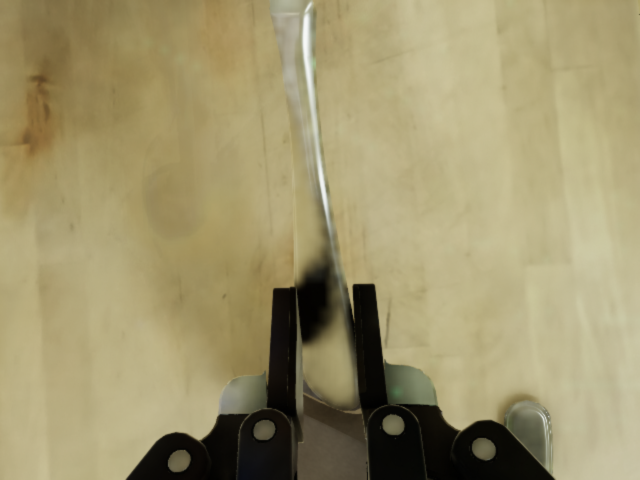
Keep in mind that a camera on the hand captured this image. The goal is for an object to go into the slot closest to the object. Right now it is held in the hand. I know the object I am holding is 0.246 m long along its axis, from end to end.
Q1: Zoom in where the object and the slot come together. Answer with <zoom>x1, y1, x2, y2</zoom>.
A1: <zoom>150, 100, 530, 480</zoom>
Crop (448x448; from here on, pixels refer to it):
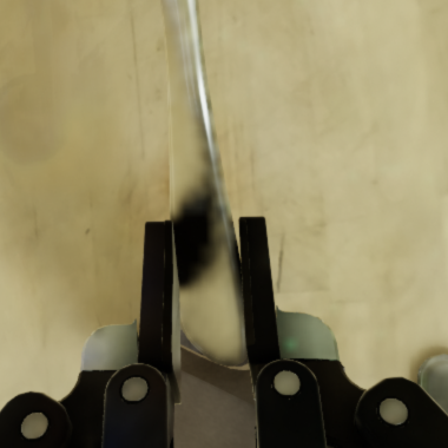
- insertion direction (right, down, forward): [0.10, 0.95, 0.30]
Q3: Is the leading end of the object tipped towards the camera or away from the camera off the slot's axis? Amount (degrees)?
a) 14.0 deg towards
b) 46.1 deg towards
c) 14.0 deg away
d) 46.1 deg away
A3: c
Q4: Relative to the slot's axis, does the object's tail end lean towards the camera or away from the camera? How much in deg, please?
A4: towards, 14.0 deg
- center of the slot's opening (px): x=211, y=346
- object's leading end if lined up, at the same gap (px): x=210, y=333
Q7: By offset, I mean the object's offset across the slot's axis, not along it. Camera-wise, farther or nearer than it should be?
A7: Nearer
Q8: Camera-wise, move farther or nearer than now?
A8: Farther
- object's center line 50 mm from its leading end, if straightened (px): x=197, y=181
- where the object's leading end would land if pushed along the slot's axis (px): x=216, y=369
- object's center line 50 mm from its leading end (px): x=198, y=204
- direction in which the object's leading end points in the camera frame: [0.09, 0.85, 0.52]
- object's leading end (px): x=215, y=356
